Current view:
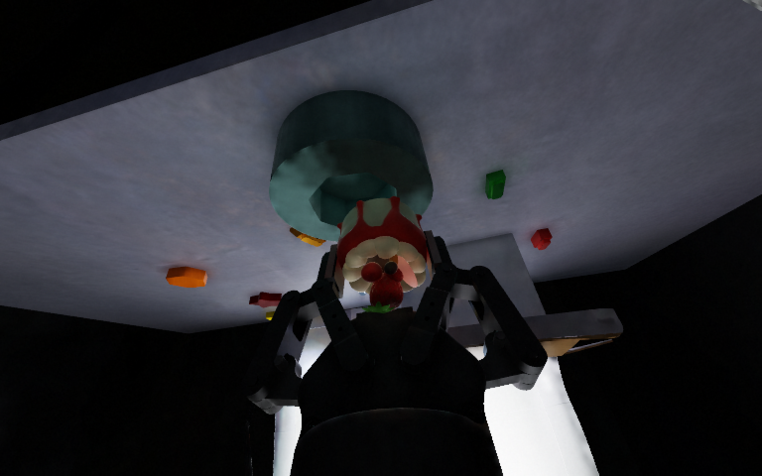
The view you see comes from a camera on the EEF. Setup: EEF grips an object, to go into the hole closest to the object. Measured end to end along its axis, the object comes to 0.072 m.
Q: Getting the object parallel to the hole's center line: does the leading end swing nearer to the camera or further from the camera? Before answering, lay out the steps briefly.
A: If it were straight, the object would be seen about 59° from end-on
It's seen about 41° from end-on
Its tail end leans 59 - 41 = 18° nearer to the camera, so its leading end points further from the camera
Answer: nearer
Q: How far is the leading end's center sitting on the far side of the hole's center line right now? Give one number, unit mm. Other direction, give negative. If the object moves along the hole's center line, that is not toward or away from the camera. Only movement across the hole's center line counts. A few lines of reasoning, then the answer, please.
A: Leading end at [380, 232], hole at [354, 204]
Gap along the axis ≈ 19.4 mm
Pushed straight in, it lands at [377, 212]
Its miss has a component of 9.4 px further from the camera
Scale that way ≈ 0.72 px/mm
Offset = 9.4 / 0.72 = 13.1 mm
Answer: 13.1
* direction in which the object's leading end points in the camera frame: [-0.06, -0.67, 0.74]
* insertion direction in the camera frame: [-0.10, -0.87, 0.49]
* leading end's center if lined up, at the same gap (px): [355, 225]
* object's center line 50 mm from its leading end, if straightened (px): [386, 292]
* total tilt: 18°
